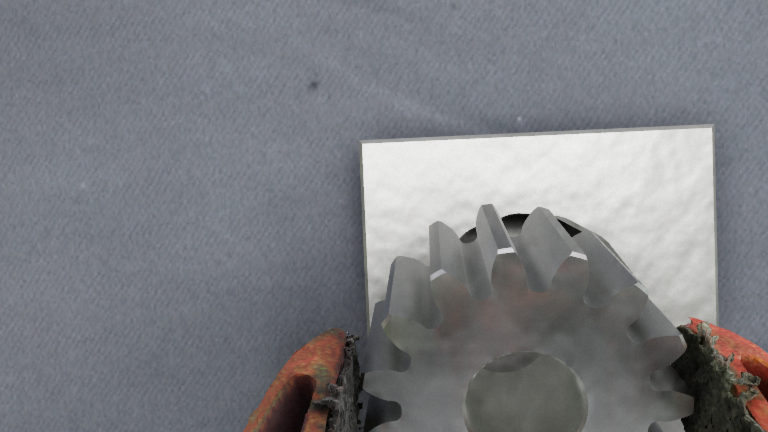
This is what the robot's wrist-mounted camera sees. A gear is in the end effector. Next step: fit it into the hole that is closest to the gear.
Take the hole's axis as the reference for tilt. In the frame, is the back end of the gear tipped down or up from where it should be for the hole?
down

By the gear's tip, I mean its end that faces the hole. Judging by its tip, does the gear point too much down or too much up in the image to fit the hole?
up

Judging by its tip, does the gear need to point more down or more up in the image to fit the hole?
down

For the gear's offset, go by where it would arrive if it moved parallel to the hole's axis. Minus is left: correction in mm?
7.7 mm

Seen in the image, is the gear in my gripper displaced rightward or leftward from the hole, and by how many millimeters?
Leftward, 7.7 mm

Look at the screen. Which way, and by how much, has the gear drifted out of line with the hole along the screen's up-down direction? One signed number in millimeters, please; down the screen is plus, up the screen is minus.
-3.5 mm
